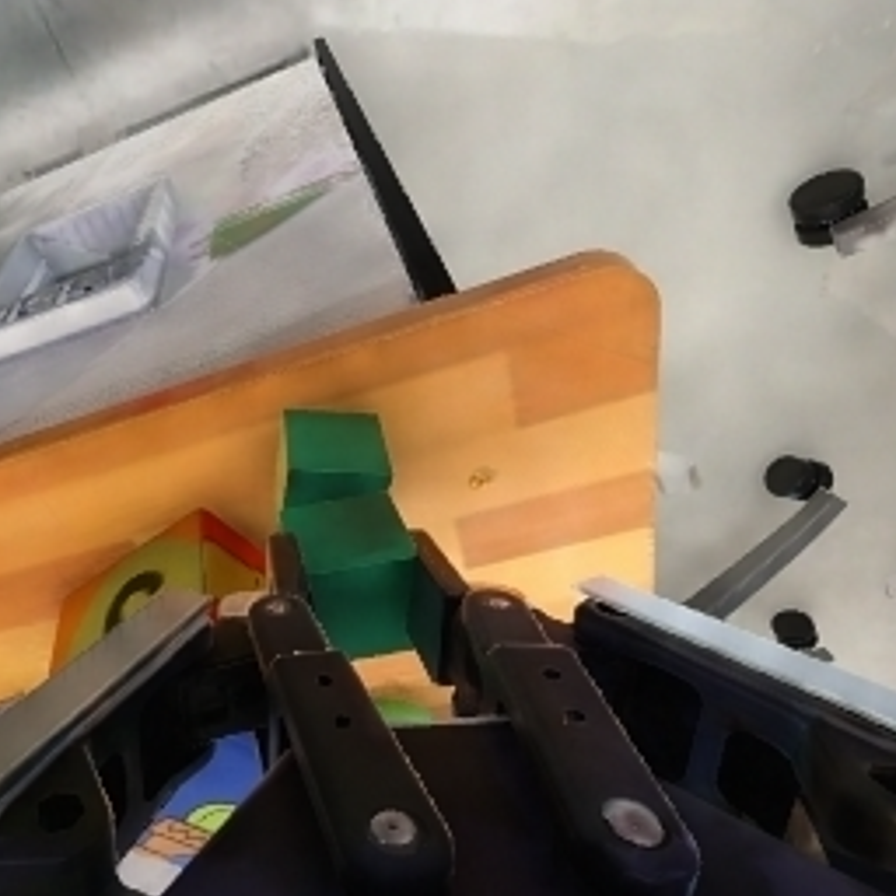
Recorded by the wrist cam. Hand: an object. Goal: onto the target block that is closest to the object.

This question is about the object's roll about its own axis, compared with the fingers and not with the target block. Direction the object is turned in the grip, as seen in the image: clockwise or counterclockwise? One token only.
counterclockwise
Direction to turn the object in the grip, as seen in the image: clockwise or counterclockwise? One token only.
clockwise
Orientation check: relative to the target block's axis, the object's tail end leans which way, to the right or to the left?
Right
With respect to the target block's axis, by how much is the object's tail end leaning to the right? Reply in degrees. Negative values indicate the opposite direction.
6
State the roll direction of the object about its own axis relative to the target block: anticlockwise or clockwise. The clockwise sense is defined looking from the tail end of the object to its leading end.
Anticlockwise
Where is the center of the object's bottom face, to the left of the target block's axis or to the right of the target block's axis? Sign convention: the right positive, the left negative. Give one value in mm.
0.1
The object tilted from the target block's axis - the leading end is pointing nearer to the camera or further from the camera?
Further
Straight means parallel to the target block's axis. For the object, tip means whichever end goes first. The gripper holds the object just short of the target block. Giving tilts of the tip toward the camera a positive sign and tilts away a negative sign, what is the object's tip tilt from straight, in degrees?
-10°
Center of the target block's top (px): (332, 511)
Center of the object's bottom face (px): (337, 544)
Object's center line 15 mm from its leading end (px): (349, 578)
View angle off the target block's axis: 44°
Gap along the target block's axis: 13.2 mm
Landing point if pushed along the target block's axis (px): (333, 511)
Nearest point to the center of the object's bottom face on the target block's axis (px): (337, 544)
